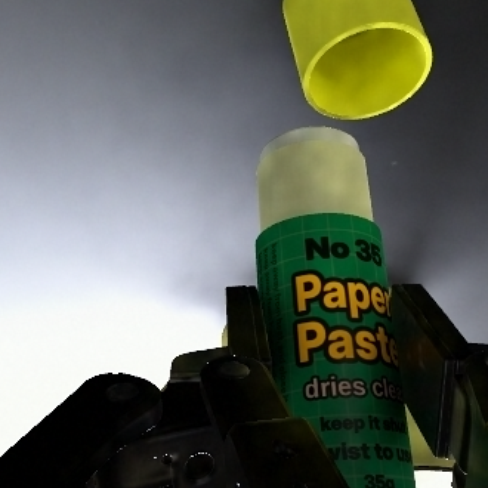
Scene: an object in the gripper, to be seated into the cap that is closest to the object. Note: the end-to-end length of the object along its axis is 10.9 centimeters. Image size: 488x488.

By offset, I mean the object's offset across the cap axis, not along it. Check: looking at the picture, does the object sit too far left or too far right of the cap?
Too far left

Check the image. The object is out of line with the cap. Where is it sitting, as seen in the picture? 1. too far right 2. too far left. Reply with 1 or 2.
2

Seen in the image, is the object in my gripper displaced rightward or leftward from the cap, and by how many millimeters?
Leftward, 18.6 mm

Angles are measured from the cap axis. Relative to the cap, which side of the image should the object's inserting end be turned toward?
Left

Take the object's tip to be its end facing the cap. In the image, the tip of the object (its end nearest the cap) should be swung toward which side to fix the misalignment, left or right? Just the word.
left

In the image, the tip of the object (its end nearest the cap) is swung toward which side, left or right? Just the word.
right

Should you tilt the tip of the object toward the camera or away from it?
away

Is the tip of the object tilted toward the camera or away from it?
toward

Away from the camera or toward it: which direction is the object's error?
Away from the camera.

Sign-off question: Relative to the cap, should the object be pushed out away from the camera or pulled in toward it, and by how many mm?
In toward the camera, 15.1 mm

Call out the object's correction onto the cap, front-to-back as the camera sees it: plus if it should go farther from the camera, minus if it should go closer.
-15.1 mm
